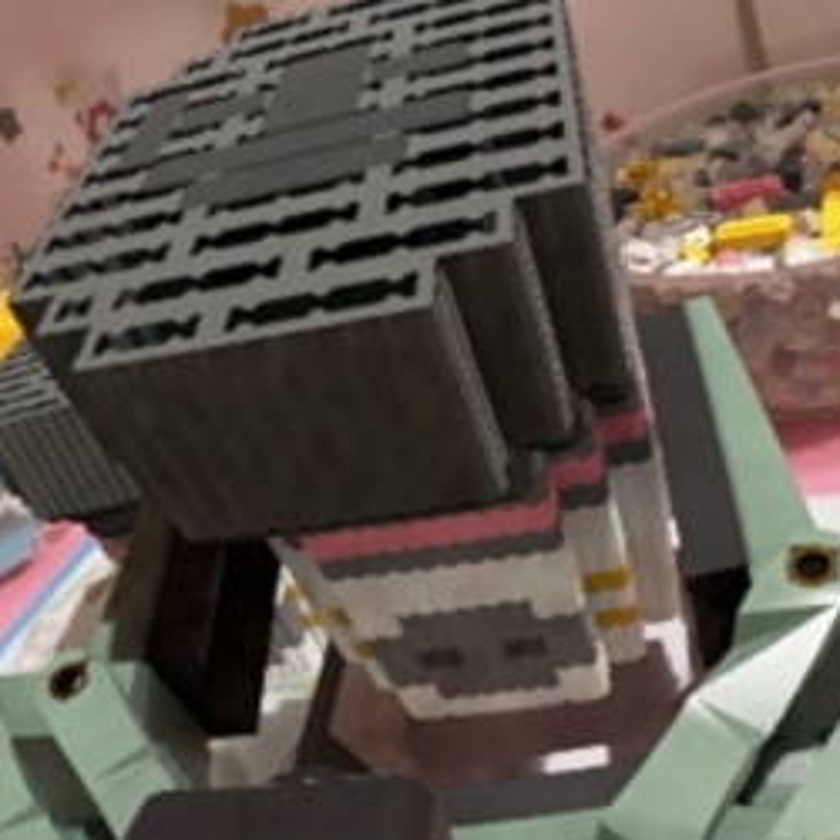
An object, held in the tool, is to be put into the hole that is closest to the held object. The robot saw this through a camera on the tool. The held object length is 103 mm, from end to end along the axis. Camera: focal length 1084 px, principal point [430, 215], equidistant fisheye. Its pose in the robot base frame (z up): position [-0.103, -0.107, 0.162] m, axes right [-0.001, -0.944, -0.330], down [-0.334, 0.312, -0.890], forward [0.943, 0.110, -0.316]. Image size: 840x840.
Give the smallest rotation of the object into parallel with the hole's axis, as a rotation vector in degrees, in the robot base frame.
[-3, 13, 0]
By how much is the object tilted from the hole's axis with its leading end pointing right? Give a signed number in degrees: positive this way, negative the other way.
0
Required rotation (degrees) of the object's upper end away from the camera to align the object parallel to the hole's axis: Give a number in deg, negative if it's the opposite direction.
+13
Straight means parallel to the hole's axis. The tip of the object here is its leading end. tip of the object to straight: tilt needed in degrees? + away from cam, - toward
-13°
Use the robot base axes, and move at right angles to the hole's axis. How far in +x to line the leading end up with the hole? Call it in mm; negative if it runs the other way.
-1.0
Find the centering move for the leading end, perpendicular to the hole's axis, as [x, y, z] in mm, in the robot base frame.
[-1.0, -0.4, 0.0]
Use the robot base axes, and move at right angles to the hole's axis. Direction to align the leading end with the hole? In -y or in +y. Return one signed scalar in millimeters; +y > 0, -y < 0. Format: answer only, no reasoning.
-0.4
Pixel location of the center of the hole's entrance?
[533, 639]
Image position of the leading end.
[512, 590]
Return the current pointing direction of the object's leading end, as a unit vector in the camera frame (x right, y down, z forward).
[0.28, 0.81, 0.52]
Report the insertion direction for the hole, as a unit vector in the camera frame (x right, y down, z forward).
[0.33, 0.89, 0.32]
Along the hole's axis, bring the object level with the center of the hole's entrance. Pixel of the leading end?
[531, 636]
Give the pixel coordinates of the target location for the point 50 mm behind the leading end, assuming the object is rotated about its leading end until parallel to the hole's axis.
[419, 360]
